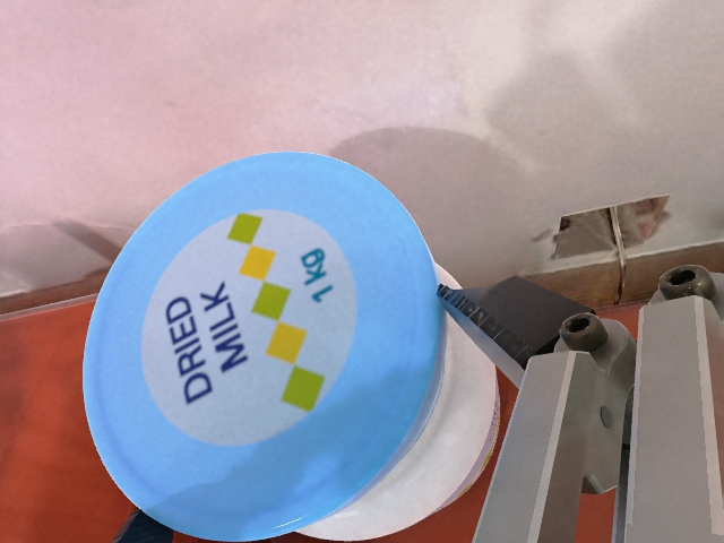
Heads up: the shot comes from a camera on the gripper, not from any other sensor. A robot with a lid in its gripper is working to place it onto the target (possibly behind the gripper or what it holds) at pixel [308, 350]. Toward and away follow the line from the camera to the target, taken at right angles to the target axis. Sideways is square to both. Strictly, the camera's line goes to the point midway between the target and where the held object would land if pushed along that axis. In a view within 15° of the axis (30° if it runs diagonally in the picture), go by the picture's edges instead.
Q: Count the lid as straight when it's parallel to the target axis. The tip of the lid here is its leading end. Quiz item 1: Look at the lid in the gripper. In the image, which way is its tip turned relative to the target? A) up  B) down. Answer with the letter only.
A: A

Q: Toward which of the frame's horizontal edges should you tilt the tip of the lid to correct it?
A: Toward the bottom edge

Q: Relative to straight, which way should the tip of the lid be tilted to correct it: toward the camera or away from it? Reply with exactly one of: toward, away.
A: toward
